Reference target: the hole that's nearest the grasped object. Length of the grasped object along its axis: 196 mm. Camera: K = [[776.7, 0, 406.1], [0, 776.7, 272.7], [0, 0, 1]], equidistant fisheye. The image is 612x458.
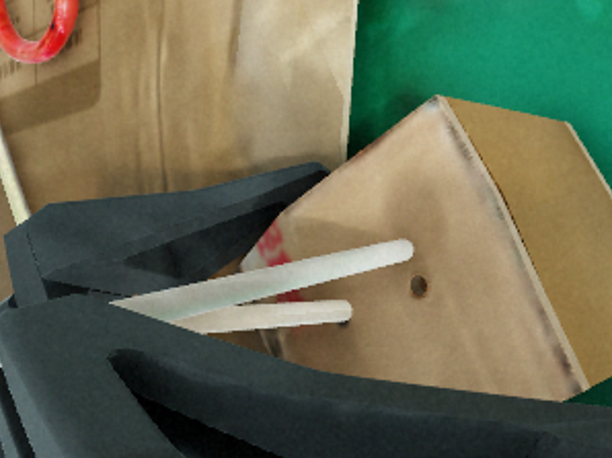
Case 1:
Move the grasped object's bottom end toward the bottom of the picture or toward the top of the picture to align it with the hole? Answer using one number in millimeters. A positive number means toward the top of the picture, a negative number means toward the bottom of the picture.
-8
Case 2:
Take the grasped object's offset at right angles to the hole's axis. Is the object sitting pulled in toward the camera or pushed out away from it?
Pushed out away from the camera, 2 mm.
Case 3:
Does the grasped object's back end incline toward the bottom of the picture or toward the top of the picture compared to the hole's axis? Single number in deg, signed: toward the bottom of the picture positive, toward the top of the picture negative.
3.9
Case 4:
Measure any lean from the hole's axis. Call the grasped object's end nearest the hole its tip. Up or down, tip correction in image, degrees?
Down 3.9°
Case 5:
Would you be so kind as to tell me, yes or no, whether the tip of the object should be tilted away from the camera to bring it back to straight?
No
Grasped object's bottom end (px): (405,249)
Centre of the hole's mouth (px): (418,285)
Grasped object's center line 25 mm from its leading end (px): (345,263)
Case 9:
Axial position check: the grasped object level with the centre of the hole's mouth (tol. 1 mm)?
Yes
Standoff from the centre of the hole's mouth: 1 mm
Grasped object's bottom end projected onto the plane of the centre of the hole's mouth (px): (407,249)
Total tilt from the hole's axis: 6.1°
